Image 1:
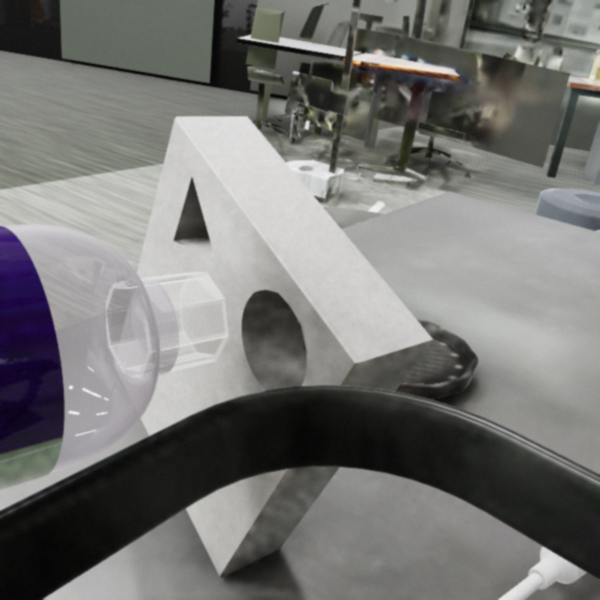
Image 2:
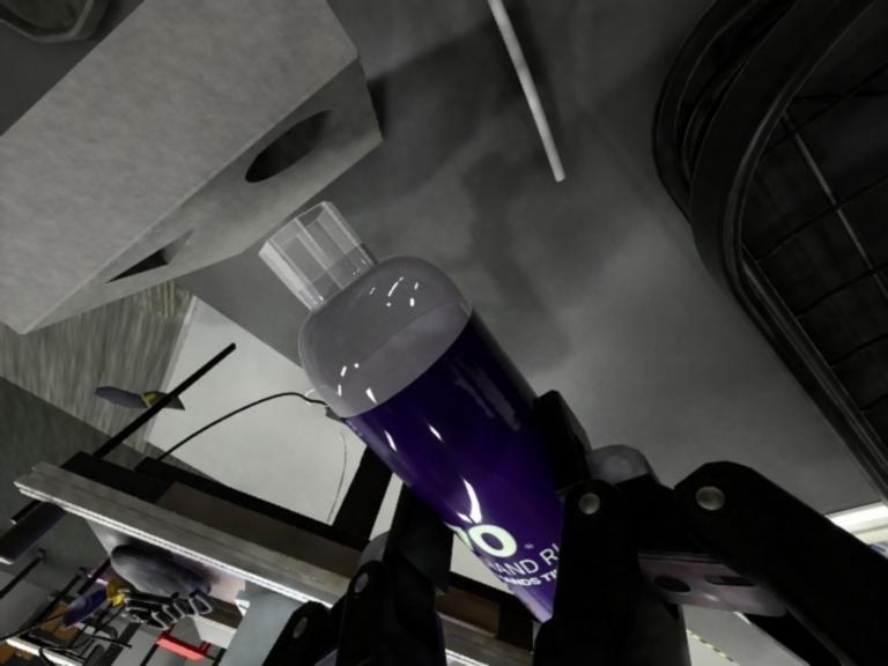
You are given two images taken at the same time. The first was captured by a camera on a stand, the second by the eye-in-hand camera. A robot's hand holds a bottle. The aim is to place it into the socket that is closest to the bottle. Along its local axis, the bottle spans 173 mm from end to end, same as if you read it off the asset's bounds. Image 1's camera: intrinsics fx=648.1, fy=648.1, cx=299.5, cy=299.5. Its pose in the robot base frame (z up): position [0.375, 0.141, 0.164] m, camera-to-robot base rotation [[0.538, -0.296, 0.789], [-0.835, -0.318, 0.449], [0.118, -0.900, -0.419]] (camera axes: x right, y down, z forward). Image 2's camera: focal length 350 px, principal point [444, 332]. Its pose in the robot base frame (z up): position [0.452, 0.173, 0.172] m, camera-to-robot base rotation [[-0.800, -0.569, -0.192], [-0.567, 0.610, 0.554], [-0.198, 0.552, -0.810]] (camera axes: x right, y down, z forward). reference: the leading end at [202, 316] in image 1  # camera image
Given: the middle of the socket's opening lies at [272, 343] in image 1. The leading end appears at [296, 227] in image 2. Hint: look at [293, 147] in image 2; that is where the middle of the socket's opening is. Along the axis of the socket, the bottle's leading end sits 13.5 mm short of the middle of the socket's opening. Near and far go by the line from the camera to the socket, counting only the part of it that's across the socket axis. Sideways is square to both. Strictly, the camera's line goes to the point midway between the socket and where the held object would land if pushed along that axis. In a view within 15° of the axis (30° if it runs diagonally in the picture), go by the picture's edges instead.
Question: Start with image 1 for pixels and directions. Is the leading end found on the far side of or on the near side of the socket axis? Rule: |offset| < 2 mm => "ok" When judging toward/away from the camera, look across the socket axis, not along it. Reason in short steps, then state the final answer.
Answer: Image 1: leading end at [202, 316], socket at [272, 343]
Image 2: leading end at [296, 227], socket at [293, 147]
Let g be the gap along the axis, d the offset away from image 1's camera, and s the offset downward in image 1
s ≈ -10.0 mm
In image 1 it looks 14.0 mm out along the axis: 0.84 g + 0.55 d + 0.02 s = 14.0
In image 2 it looks -11.3 mm across the axis (right is positive): -0.45 d + 0.9 s = -11.3
Solving: g = 13.6 mm, d = 5.1 mm
=> Far side
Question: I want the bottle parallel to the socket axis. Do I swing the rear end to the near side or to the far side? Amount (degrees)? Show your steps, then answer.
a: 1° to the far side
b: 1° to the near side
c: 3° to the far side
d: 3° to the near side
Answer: If it were straight, the bottle would be seen about 62° from end-on
It's seen about 59° from end-on
Its rear end leans 62 - 59 = 3° to the near side, so its leading end points to the far side
=> c
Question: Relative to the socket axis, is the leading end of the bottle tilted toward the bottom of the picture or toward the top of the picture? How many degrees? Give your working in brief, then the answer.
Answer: Leading end at [202, 316]
30 mm back along its center line: [74, 339]
If it were straight, that would be at [72, 344]
The difference has a component of 3.9 px toward the top of the picture
At about 4.97 px/mm, that's 3.9 / 4.97 = 0.8 mm
Its rear end leans asin(0.8 / 30) = 2° that way, so its leading end points toward the bottom of the picture
=> 2° down
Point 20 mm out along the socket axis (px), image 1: [197, 363]
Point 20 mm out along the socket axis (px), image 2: [350, 222]
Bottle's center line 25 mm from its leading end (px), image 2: [362, 307]
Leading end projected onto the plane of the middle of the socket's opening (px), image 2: [254, 177]
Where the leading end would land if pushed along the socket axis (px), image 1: [250, 305]
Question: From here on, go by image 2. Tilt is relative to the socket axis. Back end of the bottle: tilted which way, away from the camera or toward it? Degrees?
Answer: Toward the camera, 4°
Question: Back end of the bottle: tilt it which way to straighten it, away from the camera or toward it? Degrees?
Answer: Away from the camera, 4°
